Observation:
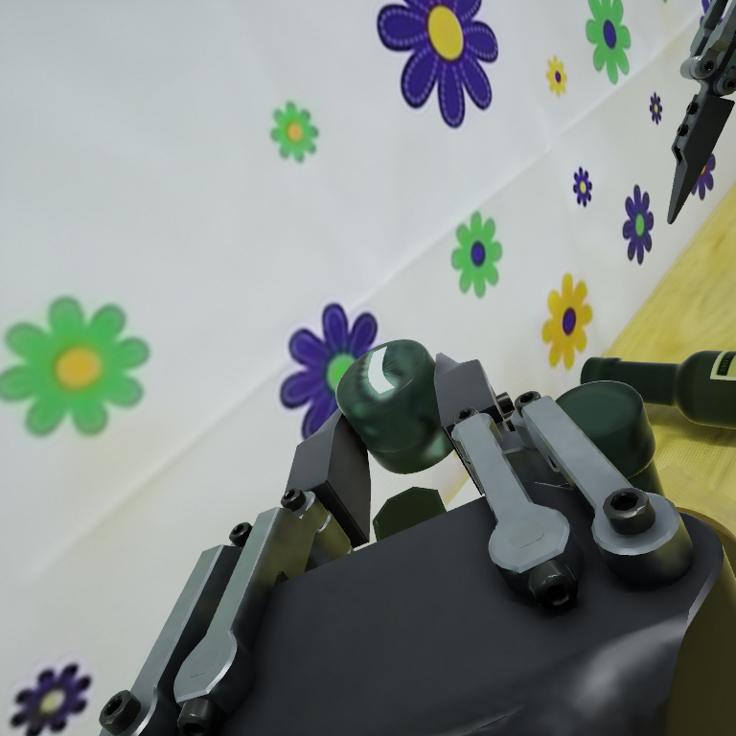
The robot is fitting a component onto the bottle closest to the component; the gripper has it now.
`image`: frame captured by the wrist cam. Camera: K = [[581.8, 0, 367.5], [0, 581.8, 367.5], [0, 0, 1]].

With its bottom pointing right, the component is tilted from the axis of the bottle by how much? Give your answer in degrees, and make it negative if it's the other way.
5

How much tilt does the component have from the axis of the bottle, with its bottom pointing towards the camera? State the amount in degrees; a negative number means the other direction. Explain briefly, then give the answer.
If it were straight, the component would be seen about 57° from end-on
It's seen about 52° from end-on
Its rear end leans 57 - 52 = 5° towards the camera, so its bottom points away from the camera
Answer: -5
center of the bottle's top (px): (407, 515)
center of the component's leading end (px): (421, 437)
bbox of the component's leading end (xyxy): [378, 401, 467, 476]
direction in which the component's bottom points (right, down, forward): [0.48, 0.72, 0.50]
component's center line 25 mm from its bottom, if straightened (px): (388, 373)
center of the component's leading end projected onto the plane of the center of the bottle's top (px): (449, 490)
